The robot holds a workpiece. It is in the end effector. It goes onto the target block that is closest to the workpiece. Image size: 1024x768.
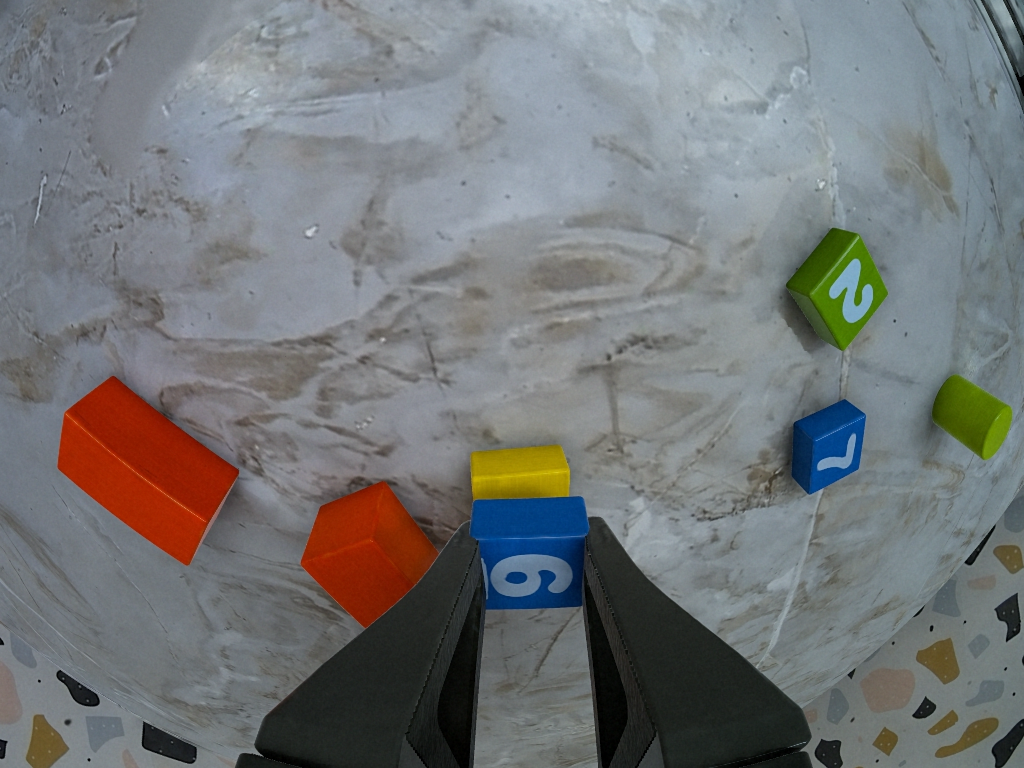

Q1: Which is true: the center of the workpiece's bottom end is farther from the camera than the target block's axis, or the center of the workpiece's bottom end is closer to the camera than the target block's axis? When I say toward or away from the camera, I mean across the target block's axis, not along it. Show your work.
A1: Leading end at [529, 535], target block at [522, 512]
Gap along the axis ≈ 16.5 mm
Pushed straight on, it lands at [522, 497]
Its miss has a component of 15.1 px closer to the camera
Scale that way ≈ 2.54 px/mm
Offset = 15.1 / 2.54 = 5.9 mm
Answer: closer
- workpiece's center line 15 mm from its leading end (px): [530, 578]
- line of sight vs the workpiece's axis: 45°
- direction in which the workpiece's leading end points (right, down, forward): [0.01, -0.44, 0.90]
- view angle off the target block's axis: 41°
